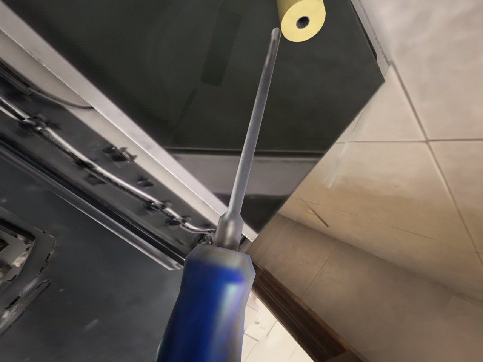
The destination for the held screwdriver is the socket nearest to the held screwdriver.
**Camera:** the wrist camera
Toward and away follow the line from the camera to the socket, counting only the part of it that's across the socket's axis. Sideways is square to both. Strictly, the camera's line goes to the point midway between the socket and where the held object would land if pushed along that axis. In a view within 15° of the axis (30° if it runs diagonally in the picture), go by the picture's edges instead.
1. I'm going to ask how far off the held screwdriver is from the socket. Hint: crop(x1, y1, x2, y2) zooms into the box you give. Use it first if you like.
crop(220, 0, 320, 100)
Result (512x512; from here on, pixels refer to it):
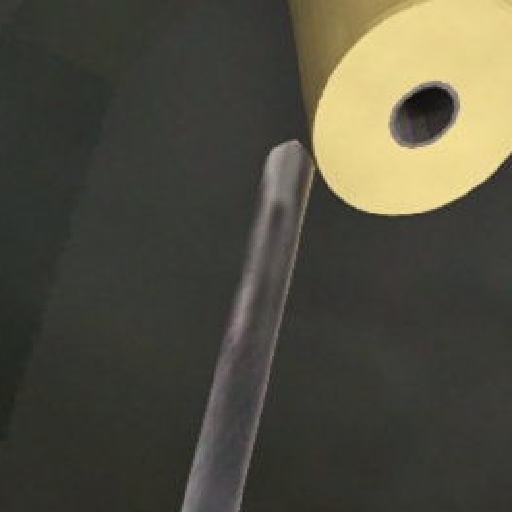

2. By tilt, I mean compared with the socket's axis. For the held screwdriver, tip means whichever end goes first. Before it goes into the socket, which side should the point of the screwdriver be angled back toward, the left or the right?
It should be angled back toward the left.

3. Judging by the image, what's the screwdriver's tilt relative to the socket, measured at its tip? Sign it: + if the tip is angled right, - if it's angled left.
14°

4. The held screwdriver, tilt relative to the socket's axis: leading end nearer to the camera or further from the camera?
Further

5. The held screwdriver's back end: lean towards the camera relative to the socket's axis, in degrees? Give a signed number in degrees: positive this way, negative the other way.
6

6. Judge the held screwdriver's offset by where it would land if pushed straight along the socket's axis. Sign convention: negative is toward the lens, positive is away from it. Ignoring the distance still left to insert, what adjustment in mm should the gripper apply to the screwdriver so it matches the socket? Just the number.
6

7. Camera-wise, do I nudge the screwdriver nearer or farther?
farther

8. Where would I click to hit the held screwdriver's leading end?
x=295, y=140

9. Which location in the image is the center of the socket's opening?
x=424, y=115

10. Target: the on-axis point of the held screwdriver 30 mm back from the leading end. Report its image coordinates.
x=228, y=445

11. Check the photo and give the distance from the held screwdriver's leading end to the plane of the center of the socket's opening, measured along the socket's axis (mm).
5 mm

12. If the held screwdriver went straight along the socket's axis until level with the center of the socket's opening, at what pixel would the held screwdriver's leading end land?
x=288, y=93

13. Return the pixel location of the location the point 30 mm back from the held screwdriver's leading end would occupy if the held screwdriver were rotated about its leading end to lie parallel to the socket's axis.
x=342, y=457

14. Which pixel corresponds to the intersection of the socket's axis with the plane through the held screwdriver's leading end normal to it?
x=433, y=162
